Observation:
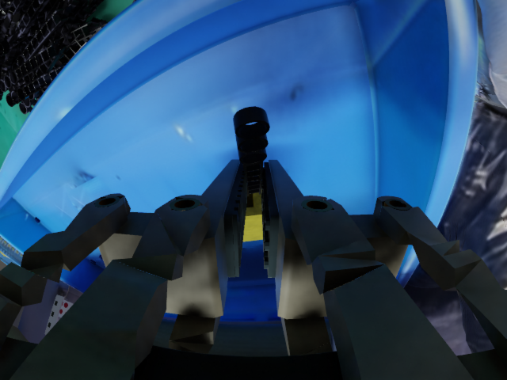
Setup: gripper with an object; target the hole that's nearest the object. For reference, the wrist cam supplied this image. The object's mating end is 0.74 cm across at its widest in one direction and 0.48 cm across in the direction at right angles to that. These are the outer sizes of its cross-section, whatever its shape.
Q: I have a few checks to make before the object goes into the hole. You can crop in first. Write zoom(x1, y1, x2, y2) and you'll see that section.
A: zoom(220, 120, 320, 220)
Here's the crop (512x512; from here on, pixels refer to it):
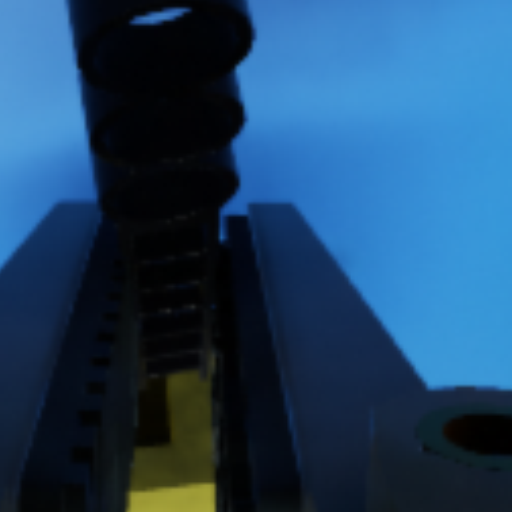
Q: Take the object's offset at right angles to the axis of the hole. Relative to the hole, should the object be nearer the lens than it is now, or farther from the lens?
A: Nearer
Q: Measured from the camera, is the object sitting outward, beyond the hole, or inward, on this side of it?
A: Outward
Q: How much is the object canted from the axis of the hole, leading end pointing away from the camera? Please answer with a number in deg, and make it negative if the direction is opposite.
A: 13
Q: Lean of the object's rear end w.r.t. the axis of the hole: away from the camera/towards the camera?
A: towards
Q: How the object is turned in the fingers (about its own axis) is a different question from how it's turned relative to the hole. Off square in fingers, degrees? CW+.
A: -10°
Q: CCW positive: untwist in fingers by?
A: -10°
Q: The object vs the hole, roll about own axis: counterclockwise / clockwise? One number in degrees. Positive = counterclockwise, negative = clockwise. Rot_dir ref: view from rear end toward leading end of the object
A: 3
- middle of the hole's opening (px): (113, 408)
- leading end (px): (170, 364)
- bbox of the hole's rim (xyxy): [51, 361, 177, 457]
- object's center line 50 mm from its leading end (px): (163, 136)
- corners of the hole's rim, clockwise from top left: (51, 375), (166, 361), (177, 443), (57, 457)
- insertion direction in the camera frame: [0.03, 0.51, 0.86]
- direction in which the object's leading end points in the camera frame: [0.01, 0.30, 0.95]
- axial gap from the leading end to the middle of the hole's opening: 5.8 mm
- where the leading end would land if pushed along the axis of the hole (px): (171, 391)
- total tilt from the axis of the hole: 13°
